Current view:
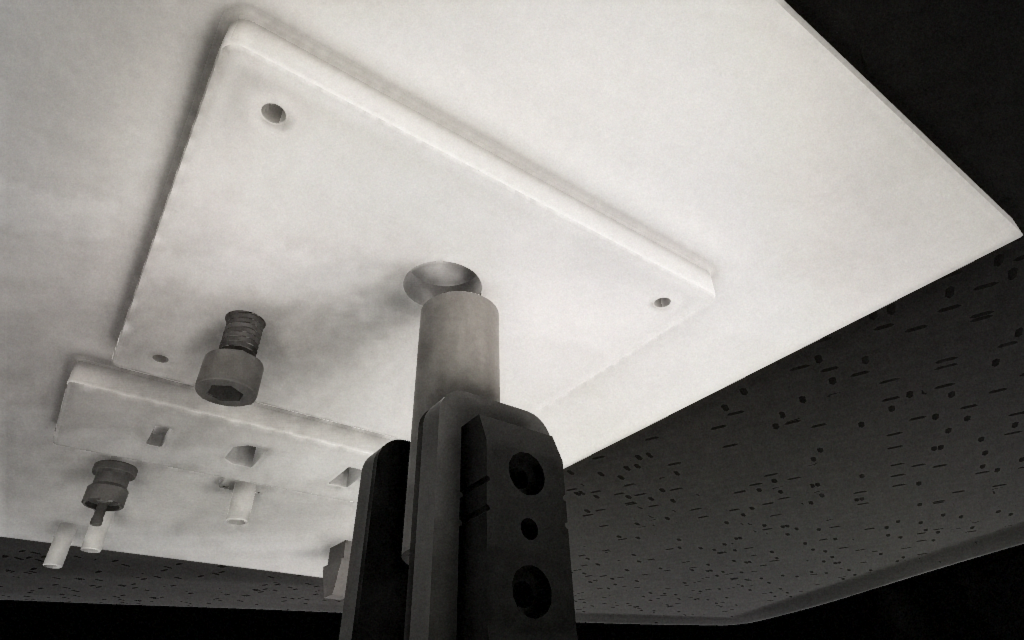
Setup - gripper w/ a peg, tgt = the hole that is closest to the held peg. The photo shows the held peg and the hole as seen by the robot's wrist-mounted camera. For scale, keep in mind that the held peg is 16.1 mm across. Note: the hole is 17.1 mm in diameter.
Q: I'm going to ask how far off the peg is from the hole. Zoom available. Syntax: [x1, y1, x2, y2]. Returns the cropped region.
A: [350, 230, 580, 460]
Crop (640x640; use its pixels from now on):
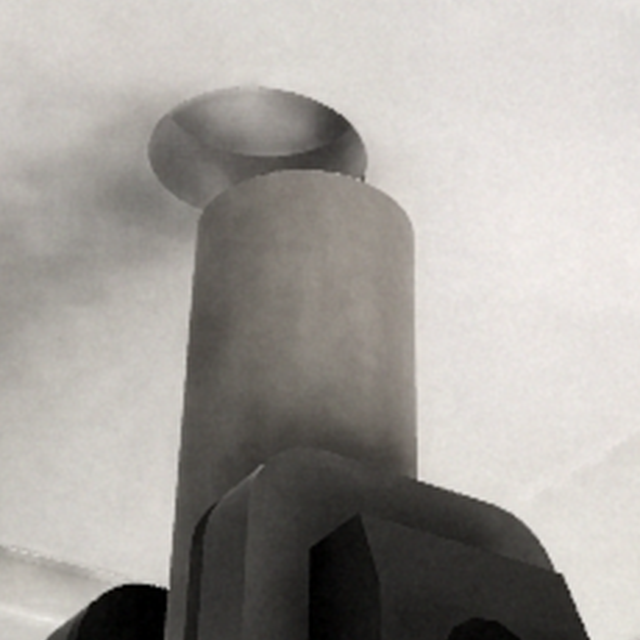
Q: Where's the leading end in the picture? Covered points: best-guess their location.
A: (306, 232)
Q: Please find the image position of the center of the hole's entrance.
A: (257, 159)
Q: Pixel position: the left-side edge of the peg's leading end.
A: (197, 227)
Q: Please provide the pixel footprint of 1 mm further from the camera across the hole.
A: 7.7
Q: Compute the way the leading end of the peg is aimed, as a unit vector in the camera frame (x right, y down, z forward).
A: [-0.02, -0.81, 0.58]
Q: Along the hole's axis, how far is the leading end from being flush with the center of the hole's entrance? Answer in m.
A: 0.0106 m
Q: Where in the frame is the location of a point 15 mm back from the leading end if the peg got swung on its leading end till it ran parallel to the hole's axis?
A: (299, 407)
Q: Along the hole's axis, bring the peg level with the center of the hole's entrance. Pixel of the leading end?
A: (310, 122)
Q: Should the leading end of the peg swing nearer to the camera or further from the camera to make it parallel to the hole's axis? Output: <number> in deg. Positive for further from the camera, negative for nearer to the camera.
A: -0.4
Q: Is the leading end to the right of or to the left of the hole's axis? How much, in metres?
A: Right, 0.0040 m
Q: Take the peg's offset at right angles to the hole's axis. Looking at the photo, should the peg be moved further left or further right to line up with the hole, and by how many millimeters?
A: Further left, 4.0 mm
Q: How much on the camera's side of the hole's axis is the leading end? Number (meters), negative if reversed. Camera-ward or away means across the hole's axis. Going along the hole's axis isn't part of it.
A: 0.0051
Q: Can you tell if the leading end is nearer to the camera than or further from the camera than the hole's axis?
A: Nearer
